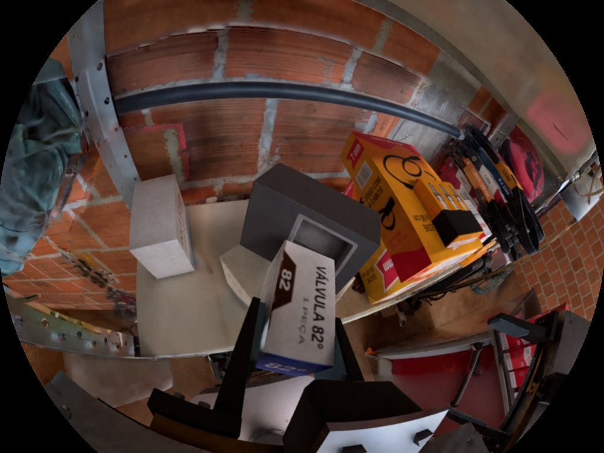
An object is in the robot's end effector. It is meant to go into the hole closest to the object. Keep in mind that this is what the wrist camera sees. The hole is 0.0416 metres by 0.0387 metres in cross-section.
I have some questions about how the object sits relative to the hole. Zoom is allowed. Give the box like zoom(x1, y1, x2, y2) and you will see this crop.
zoom(190, 200, 420, 430)
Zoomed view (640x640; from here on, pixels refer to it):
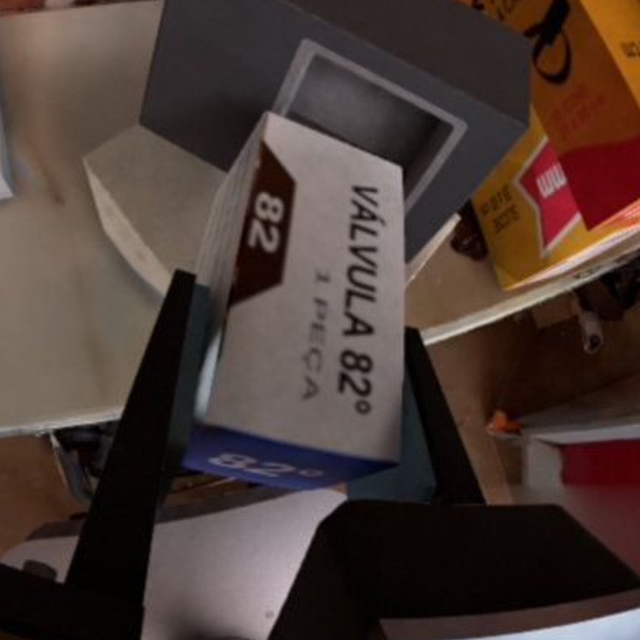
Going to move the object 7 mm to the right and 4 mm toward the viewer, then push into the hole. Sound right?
No. Swing the object's rear end 14° to the left, pivoting on its leading end. Turn it 7° anticlockwise, as seen from its rear end. Then make that move, and guide it straight in.
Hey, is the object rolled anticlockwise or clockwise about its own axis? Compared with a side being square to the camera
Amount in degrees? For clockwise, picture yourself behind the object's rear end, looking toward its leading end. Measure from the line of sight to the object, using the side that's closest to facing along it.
clockwise, 22°
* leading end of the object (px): (307, 181)
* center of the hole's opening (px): (356, 140)
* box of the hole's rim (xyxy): [264, 49, 461, 215]
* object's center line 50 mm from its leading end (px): (284, 371)
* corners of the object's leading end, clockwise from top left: (266, 108), (408, 167), (339, 238), (214, 192)
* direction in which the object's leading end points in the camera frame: [0.08, -0.63, 0.78]
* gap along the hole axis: 16 mm
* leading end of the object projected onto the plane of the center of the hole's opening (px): (326, 140)
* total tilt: 14°
